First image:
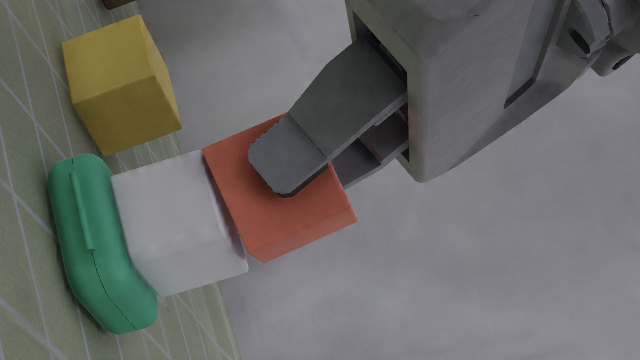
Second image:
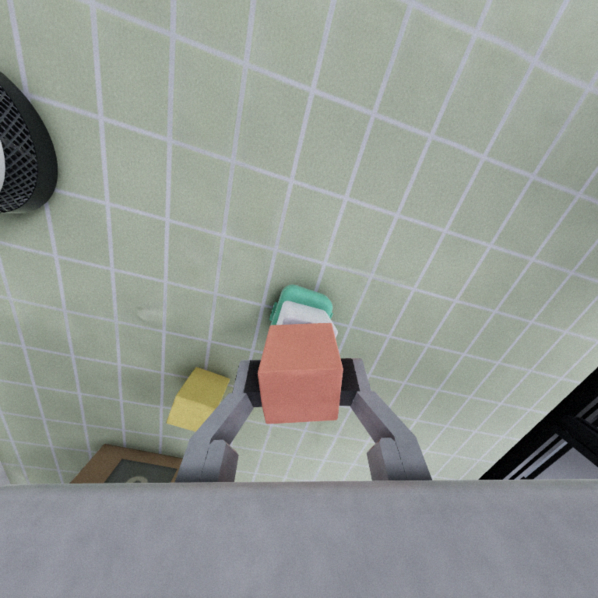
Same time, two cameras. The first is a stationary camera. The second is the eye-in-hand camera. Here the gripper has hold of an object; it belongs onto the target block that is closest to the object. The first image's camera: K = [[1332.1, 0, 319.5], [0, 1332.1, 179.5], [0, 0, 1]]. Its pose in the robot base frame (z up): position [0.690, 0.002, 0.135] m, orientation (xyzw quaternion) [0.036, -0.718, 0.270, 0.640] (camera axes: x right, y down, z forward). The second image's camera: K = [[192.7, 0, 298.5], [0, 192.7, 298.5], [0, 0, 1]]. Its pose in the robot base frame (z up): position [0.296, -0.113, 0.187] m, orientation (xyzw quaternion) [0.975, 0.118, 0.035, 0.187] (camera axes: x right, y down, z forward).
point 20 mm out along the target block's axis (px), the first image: (285, 187)
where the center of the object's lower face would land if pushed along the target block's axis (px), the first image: (226, 210)
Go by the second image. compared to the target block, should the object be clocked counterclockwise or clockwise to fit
clockwise
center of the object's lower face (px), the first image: (232, 208)
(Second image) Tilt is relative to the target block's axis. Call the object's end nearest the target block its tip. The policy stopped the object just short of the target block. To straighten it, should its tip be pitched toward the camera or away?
Its tip should be pitched away from the camera.
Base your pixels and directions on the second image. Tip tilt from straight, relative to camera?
5° toward the camera.
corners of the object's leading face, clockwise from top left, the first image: (200, 148), (218, 167), (262, 265), (248, 253)
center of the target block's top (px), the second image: (304, 345)
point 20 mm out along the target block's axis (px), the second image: (306, 369)
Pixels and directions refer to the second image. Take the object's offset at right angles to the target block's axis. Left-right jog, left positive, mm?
-1.9 mm
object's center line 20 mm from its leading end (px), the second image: (302, 375)
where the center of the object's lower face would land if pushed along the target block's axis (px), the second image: (301, 345)
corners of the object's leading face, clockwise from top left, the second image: (269, 323), (332, 322), (328, 368), (274, 370)
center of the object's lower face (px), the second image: (301, 347)
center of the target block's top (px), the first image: (225, 209)
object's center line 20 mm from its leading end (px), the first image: (290, 181)
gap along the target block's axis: 1.9 mm
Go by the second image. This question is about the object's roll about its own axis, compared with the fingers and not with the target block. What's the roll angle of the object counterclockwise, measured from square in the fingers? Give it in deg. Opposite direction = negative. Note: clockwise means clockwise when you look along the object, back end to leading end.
0
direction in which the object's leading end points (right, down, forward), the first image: [-0.90, 0.43, 0.00]
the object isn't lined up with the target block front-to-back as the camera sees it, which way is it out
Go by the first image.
back, away from the camera
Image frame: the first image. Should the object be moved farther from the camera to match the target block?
No
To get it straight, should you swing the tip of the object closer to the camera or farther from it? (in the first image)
farther
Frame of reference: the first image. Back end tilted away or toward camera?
away
